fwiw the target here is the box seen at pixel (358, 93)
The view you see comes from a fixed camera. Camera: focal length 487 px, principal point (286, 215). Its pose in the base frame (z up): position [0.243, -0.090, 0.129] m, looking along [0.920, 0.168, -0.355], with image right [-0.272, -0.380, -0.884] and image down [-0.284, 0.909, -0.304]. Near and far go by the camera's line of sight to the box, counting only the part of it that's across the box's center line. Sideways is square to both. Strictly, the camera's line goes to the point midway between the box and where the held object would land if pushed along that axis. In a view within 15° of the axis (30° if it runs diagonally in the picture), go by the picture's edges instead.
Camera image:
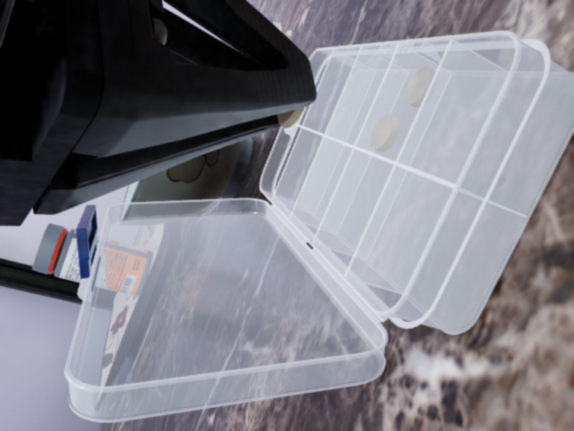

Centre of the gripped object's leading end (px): (297, 113)
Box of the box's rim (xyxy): [325, 43, 397, 145]
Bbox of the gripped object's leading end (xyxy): [286, 96, 309, 130]
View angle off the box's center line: 67°
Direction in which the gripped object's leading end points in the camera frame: [0.79, 0.37, 0.49]
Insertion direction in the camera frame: [0.88, 0.30, 0.35]
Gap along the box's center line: 12.2 mm
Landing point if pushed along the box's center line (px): (330, 127)
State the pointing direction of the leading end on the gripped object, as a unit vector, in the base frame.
[0.13, 0.12, -0.98]
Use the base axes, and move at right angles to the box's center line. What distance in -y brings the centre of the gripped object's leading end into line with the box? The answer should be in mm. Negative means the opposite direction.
12.3
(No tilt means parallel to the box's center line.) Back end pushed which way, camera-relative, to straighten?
Away from the camera.
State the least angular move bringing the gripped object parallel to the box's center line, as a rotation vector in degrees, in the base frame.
[-7, 7, 0]
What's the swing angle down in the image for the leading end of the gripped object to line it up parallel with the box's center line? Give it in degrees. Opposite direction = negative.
-7
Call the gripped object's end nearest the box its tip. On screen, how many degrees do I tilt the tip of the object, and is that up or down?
7°, up
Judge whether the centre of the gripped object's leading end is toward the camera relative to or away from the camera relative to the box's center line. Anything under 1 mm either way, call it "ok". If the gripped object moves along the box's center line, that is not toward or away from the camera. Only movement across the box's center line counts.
Away
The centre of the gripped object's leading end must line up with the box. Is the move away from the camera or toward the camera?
Toward
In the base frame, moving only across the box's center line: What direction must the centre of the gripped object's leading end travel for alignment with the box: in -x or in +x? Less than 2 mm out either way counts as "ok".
-x
